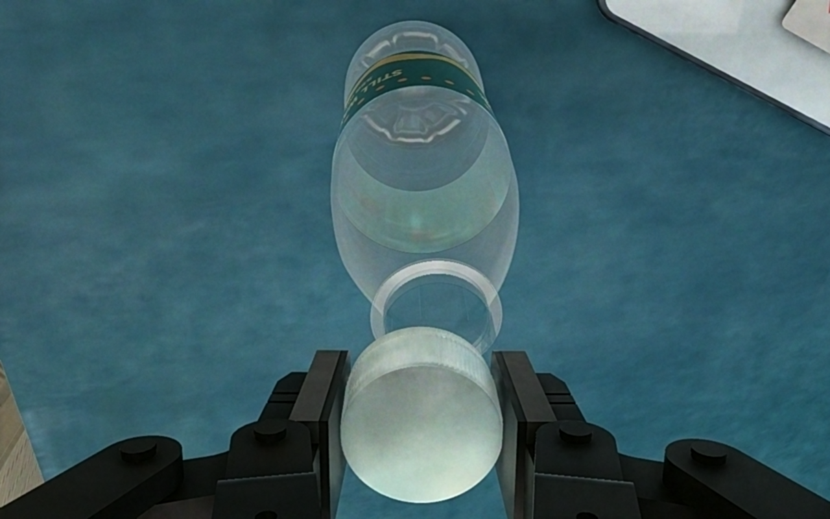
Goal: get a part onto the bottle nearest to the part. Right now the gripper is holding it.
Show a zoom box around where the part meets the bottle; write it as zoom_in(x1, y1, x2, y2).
zoom_in(290, 240, 540, 490)
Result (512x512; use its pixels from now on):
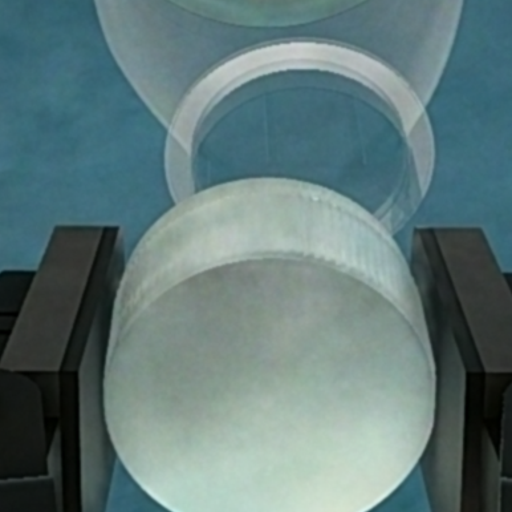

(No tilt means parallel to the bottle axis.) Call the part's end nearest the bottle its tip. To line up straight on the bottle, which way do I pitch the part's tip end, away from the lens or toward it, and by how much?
Toward the lens, 8°

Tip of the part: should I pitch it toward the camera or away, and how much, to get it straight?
Toward, 8°

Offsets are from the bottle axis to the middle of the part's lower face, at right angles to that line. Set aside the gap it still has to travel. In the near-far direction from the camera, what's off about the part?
It's too far from the camera.

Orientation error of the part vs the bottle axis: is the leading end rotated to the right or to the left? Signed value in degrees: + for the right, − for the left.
0

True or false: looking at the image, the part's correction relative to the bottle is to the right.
True
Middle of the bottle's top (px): x=308, y=251
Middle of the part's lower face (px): x=266, y=311
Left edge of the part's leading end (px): x=118, y=321
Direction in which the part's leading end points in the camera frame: [-0.01, -0.35, 0.94]
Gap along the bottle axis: 6.1 mm
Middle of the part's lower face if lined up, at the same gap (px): x=311, y=287
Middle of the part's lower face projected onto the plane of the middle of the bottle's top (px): x=264, y=274
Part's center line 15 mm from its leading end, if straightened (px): x=272, y=413
